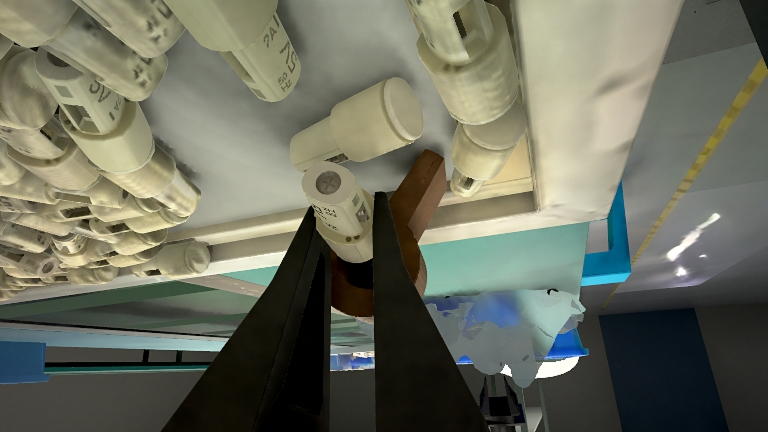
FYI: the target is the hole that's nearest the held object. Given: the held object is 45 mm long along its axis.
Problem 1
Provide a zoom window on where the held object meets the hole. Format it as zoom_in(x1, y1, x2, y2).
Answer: zoom_in(270, 130, 440, 300)
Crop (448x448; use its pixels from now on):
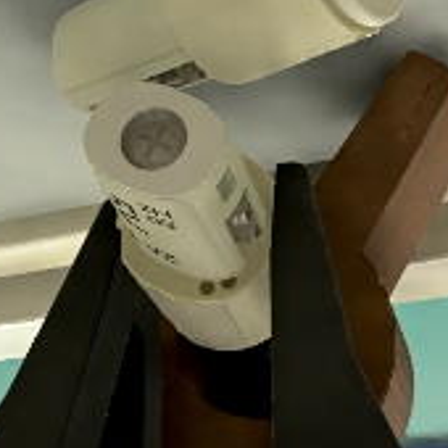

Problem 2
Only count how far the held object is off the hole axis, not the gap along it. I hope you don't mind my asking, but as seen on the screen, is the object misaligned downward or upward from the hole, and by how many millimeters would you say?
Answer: Upward, 6 mm

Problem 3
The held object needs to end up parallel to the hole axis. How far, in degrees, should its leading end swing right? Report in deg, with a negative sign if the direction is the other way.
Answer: 4

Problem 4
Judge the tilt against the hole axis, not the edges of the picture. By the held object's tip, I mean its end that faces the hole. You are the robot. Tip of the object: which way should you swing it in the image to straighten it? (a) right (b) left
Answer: a

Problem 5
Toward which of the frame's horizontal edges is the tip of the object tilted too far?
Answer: Toward the bottom edge

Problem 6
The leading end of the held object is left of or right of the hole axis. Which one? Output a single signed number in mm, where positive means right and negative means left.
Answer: 0
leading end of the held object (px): [232, 283]
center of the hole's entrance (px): [250, 343]
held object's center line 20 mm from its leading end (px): [203, 230]
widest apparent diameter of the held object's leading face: 142 px
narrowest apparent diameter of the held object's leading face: 132 px
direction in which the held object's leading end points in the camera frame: [0.11, 0.36, 0.93]
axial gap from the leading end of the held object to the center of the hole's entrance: 11 mm
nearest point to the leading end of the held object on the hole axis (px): [232, 325]
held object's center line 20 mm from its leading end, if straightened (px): [192, 235]
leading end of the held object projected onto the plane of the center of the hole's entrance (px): [249, 304]
